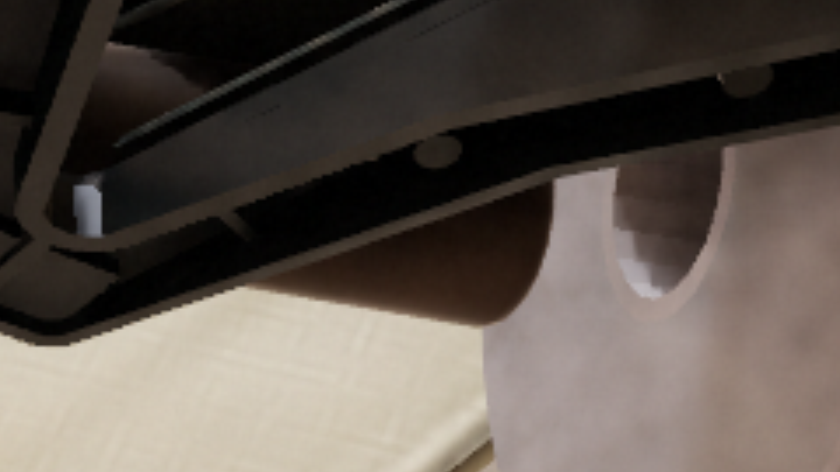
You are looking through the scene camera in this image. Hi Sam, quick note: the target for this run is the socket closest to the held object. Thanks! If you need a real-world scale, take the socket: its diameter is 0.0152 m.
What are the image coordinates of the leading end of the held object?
(517, 223)
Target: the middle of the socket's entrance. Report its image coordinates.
(666, 182)
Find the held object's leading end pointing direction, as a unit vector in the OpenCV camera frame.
[0.89, 0.15, 0.43]
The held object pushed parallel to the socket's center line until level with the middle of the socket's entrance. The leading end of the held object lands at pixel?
(633, 241)
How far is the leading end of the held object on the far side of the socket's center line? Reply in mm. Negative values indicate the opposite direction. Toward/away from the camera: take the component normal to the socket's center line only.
+3.3
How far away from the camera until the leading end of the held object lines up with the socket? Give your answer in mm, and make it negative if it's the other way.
-3.3
